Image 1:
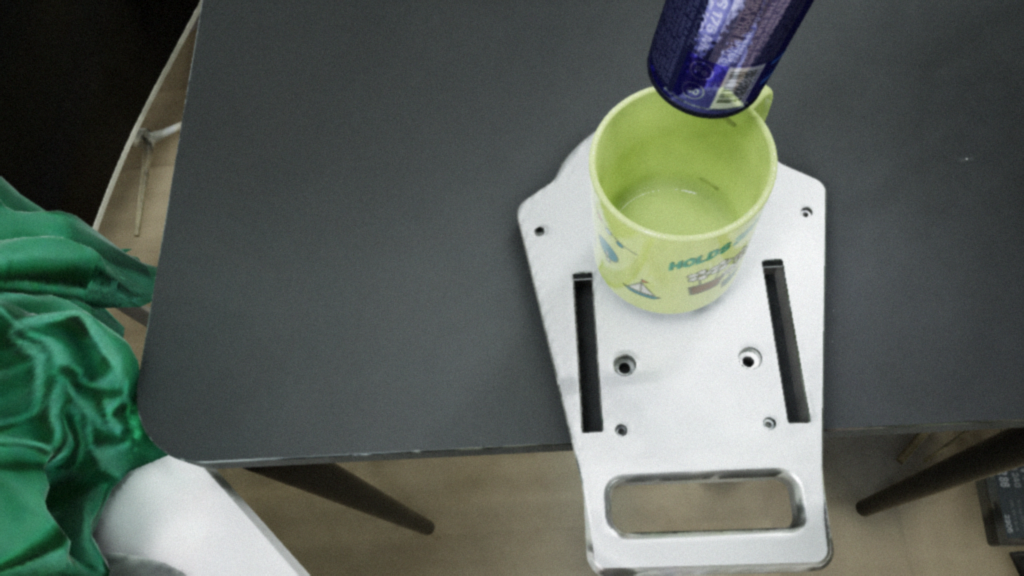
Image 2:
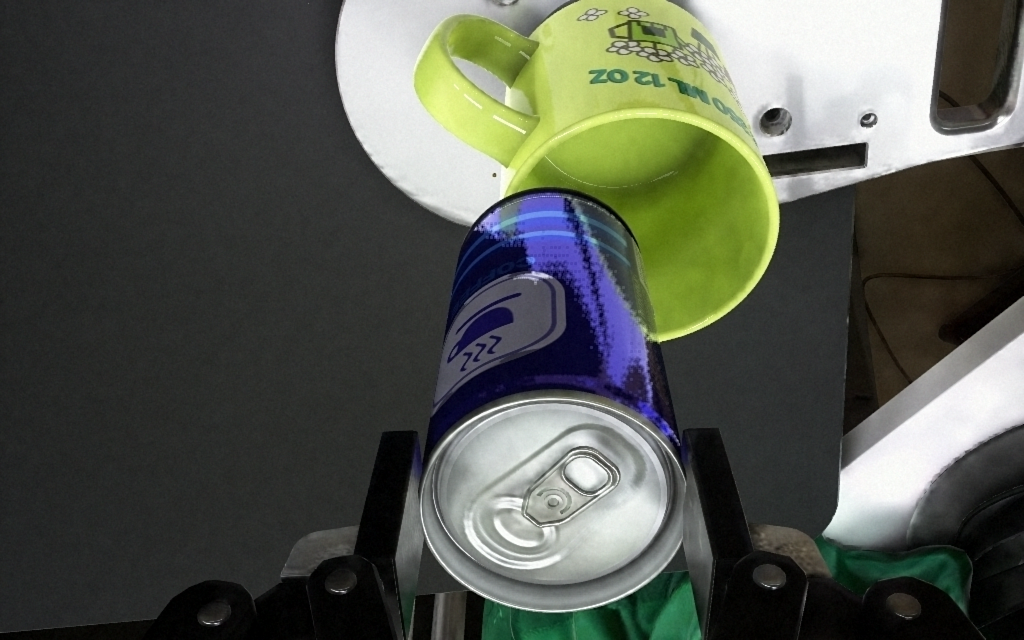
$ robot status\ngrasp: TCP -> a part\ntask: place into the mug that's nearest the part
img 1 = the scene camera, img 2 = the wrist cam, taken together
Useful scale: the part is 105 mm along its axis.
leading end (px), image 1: x=705, y=69
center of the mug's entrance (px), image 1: x=682, y=157
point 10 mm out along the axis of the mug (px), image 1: x=683, y=145
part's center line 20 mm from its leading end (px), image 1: x=718, y=38
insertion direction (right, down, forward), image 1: [0.12, 0.39, 0.92]
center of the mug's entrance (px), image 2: x=637, y=237
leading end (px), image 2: x=549, y=273
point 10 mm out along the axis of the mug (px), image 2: x=640, y=255
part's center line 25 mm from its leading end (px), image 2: x=550, y=315
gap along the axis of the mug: 28.2 mm
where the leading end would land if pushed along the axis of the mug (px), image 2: x=548, y=219
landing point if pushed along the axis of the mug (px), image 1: x=698, y=108
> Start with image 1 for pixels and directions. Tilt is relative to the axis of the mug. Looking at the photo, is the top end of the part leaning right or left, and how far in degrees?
Right, 10°
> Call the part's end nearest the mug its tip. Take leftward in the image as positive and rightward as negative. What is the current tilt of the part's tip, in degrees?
10°
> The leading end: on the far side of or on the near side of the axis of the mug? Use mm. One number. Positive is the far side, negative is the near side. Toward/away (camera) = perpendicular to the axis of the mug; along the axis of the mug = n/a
28.0
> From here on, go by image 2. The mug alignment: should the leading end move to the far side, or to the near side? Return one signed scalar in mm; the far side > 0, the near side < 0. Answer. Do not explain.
9.6
